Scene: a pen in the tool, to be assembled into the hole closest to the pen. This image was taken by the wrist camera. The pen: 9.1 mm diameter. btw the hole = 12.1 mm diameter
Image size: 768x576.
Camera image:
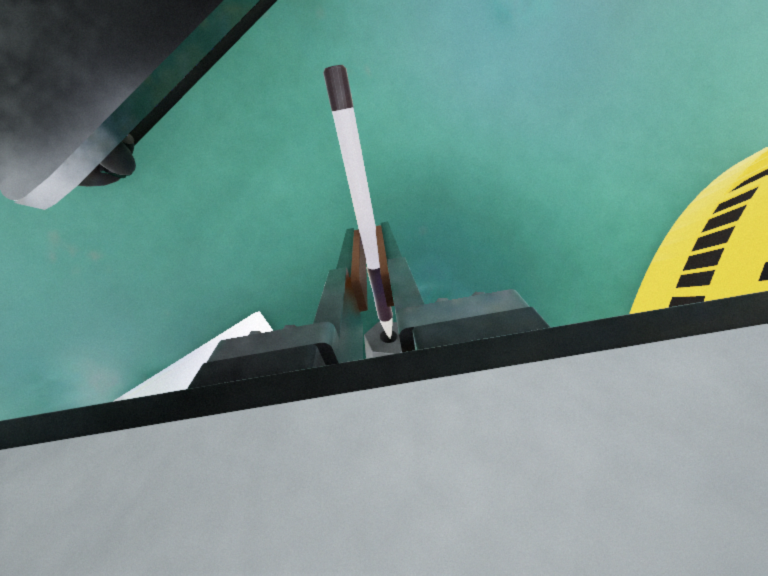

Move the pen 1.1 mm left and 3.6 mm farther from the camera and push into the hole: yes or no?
No. Swing the pen's back end 7.8° right and 2.0° farther from the camera, pivoting on its leading end. Then make that move, and guide it straight in.
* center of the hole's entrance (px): x=388, y=336
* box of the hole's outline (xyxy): [379, 329, 397, 342]
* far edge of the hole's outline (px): x=388, y=329
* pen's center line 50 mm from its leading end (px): x=377, y=277
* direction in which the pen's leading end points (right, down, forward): [0.15, 0.79, 0.59]
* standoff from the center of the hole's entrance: 1.1 mm
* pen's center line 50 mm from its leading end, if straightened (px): x=389, y=274
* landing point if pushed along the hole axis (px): x=390, y=340
